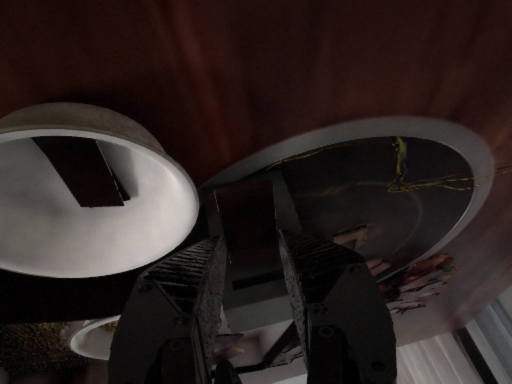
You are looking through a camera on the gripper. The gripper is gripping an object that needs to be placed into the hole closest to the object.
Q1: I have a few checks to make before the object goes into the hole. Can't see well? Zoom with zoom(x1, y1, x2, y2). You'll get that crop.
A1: zoom(160, 160, 320, 320)
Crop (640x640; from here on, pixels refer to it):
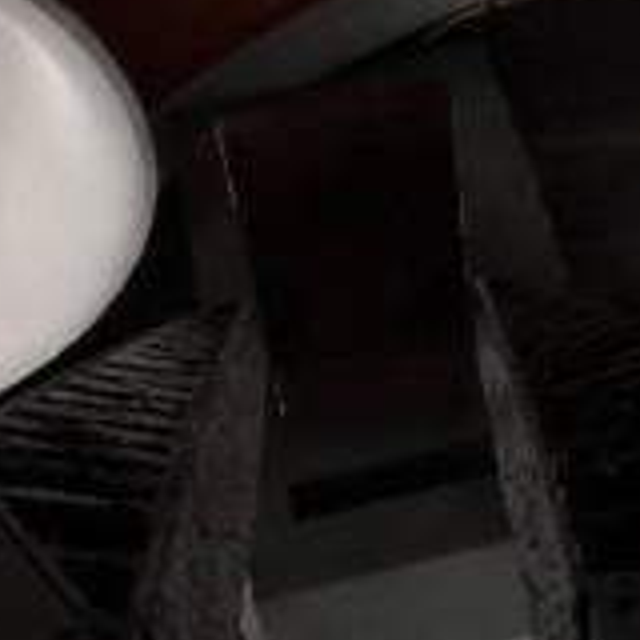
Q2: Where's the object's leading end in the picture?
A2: (380, 404)
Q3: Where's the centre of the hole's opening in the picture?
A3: (396, 477)
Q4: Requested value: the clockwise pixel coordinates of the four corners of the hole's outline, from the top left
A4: (285, 485), (496, 434), (507, 470), (293, 522)
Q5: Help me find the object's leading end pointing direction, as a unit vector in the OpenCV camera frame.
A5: [0.08, 0.71, 0.70]
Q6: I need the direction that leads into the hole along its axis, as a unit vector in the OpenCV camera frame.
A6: [0.06, 0.61, 0.79]
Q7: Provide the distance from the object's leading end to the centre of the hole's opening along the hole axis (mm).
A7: 2.7 mm
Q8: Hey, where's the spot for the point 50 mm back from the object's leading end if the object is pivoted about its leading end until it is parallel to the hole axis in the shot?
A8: (353, 190)
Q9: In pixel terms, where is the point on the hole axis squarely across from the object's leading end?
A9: (395, 469)
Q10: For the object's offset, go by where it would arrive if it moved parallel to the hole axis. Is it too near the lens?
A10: No
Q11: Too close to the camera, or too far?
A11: Too far.
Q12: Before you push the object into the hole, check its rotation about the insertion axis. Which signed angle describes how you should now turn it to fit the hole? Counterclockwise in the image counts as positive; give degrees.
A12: +3°
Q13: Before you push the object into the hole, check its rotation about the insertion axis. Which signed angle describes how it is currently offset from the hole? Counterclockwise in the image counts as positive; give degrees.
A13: -3°
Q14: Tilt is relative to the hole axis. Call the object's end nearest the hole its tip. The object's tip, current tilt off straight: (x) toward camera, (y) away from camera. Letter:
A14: x
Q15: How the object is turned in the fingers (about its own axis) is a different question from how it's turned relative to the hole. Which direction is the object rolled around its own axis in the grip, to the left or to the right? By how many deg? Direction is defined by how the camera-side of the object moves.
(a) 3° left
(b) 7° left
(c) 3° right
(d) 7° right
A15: d
